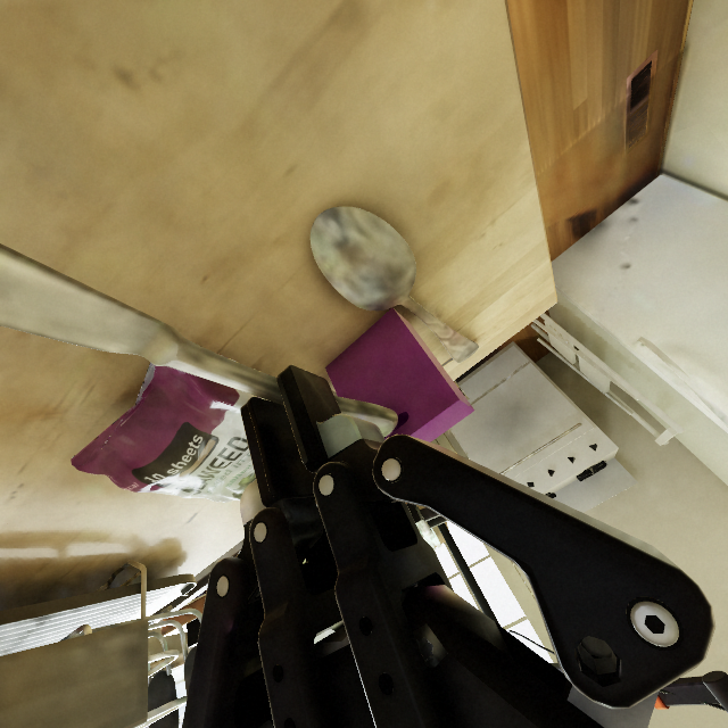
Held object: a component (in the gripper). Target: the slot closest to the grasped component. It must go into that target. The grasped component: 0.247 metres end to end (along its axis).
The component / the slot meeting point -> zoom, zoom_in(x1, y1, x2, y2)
zoom_in(330, 370, 450, 490)
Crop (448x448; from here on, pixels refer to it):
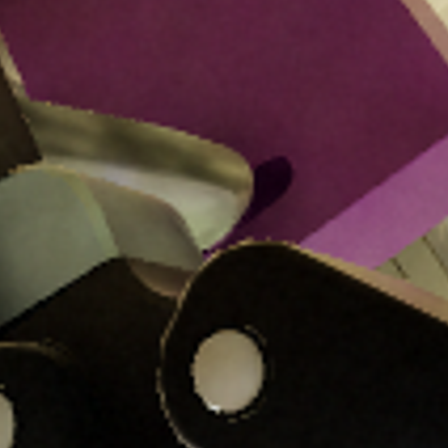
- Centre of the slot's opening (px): [221, 217]
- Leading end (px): [217, 229]
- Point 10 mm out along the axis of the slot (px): [187, 205]
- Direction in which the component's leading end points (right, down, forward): [0.58, 0.34, 0.74]
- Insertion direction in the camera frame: [0.56, 0.31, 0.77]
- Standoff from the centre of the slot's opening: 1.4 mm
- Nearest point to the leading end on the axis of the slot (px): [217, 215]
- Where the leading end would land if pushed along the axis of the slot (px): [221, 230]
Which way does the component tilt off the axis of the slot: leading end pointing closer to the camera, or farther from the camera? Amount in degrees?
3° closer
